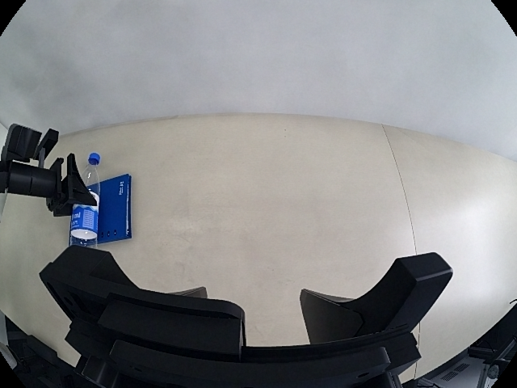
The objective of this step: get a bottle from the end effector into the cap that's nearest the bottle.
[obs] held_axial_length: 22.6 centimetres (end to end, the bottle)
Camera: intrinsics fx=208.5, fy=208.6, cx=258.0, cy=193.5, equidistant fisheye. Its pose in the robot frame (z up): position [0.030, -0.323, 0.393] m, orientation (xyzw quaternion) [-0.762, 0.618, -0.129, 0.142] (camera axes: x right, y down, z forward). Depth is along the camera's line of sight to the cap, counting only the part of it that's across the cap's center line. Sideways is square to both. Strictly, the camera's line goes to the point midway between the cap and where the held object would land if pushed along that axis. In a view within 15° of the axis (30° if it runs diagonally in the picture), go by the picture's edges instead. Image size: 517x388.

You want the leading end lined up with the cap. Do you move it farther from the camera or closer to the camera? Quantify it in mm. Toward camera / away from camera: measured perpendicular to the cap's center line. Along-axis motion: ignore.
Can't tell exactly from this view: somewhere between 2.0 mm closer and 17.0 mm farther. I'd look again from closer, or from another side.

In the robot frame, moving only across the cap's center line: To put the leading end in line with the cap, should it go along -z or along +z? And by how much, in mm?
Can't tell exactly from this view: probably between 9.0 mm -z and 5.0 mm +z. A closer look or another angle would help.

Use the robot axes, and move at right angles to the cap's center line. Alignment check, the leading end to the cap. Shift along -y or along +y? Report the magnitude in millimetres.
Hard to tell from this view: somewhere between 12.0 mm -y and 4.0 mm +y. A closer look or another angle would help.

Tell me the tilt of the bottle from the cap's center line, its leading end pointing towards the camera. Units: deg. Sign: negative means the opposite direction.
-3

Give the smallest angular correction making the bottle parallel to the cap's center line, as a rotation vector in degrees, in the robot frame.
[0, 0, -4]

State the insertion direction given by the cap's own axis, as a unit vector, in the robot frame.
[0.92, 0.39, -0.06]
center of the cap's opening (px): x=93, y=161
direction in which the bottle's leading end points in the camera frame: [-0.26, -0.87, 0.42]

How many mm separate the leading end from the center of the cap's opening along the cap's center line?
Unclear at this size: roughly 0 to 33 mm. A closer look would settle it.
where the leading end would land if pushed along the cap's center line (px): x=92, y=161
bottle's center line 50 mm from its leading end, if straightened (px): x=88, y=179
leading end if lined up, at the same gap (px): x=93, y=162
